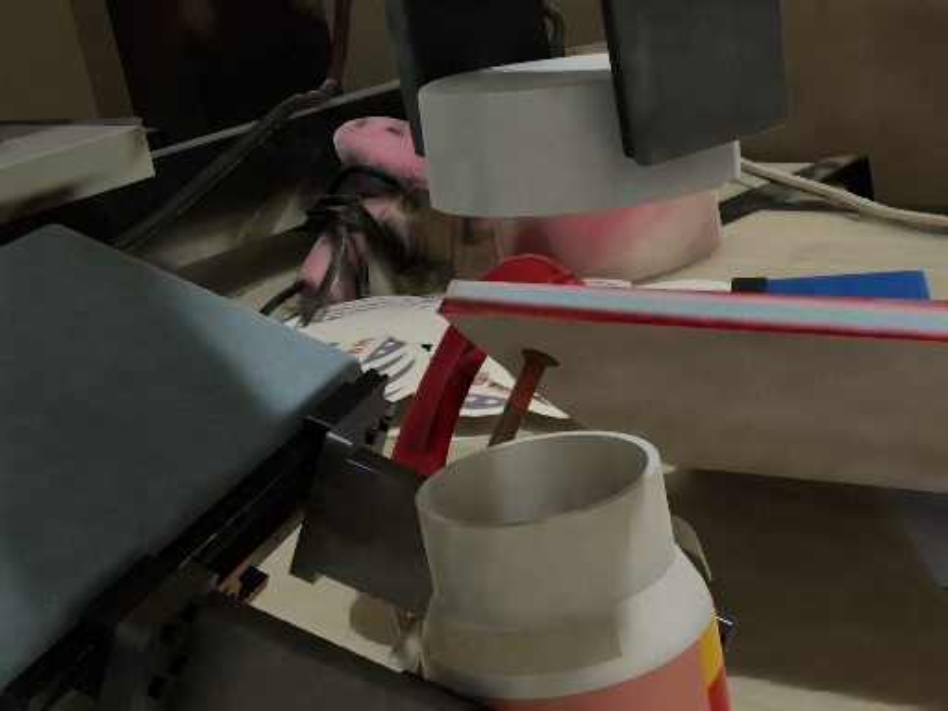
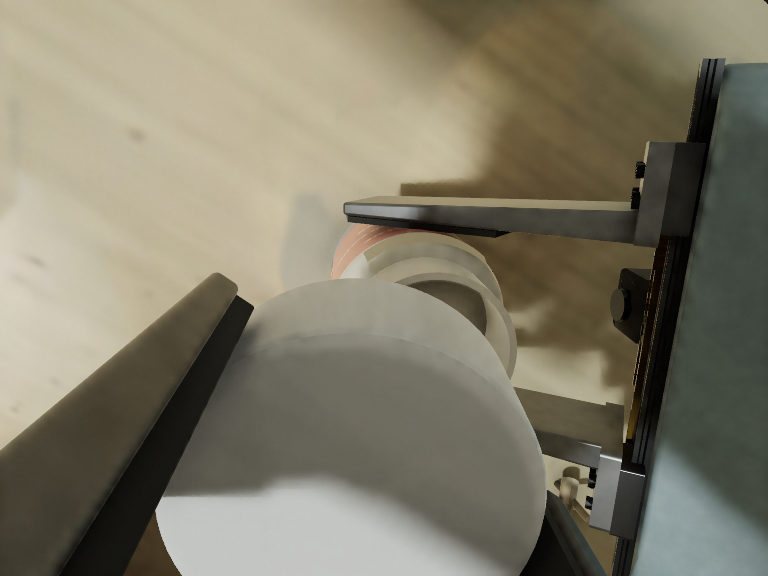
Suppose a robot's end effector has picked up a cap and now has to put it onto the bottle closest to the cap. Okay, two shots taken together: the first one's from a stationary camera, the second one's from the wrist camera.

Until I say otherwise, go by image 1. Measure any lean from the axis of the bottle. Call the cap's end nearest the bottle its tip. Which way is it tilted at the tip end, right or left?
left
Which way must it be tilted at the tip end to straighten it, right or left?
right
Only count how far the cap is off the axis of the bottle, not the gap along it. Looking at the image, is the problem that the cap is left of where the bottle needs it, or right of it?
It's right of it.
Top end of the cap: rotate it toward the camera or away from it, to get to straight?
Toward
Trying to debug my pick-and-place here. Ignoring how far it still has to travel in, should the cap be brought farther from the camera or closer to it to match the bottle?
Farther
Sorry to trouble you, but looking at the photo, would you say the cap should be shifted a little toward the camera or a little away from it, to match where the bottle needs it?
away
